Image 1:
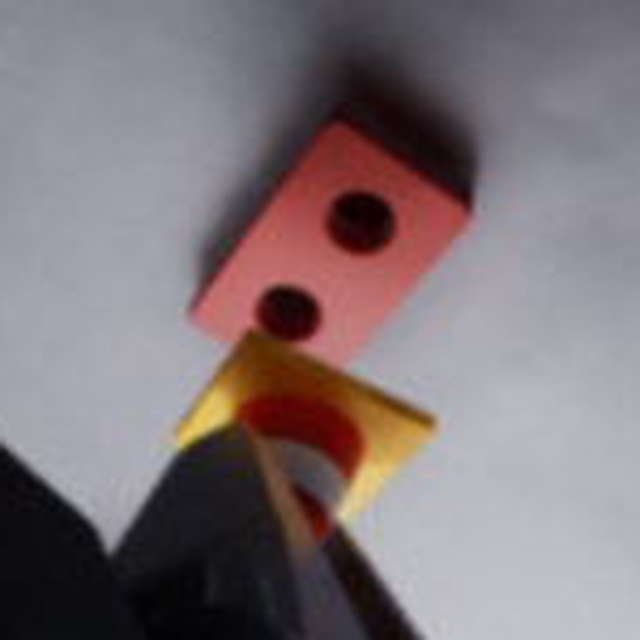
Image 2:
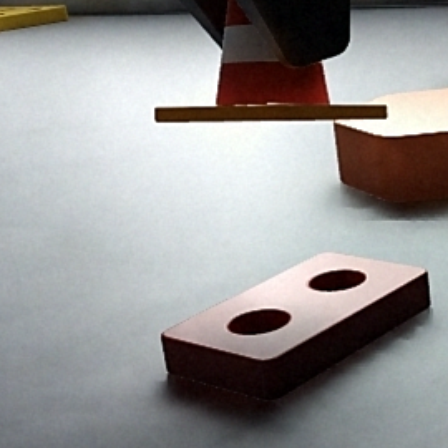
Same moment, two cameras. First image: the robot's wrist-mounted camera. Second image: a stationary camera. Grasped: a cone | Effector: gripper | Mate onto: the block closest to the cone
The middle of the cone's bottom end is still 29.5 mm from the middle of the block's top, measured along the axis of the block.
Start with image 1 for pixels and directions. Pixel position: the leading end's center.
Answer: (301, 425)

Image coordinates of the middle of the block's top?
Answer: (323, 269)

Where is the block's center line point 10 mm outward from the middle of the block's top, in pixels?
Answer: (313, 305)

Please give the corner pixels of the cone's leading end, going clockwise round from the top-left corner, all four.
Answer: (249, 323), (439, 417), (345, 512), (173, 432)

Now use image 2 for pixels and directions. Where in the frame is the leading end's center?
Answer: (273, 121)

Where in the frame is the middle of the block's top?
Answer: (298, 300)

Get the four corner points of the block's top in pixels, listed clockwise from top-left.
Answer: (153, 334), (322, 250), (432, 268), (269, 363)

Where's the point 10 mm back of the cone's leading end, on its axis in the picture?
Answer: (271, 59)

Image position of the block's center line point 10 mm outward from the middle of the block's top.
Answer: (291, 244)

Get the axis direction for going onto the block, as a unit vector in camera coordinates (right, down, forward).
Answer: [0.09, 0.92, 0.37]

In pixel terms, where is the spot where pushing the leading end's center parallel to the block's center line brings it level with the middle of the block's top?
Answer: (296, 285)

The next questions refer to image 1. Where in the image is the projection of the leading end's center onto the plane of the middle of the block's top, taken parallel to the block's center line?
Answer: (333, 309)

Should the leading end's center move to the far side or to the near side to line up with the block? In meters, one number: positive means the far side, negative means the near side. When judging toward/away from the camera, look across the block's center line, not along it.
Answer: -0.0064

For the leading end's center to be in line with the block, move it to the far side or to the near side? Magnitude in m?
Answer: Near side, 0.0064 m

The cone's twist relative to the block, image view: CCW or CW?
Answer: CCW

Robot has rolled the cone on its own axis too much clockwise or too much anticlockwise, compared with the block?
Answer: anticlockwise

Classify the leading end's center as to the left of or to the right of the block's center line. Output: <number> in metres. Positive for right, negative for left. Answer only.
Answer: 0.0030

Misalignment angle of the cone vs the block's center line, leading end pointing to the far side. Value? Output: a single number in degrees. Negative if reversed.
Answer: -14

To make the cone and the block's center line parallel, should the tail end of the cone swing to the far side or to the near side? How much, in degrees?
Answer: Near side, 14°
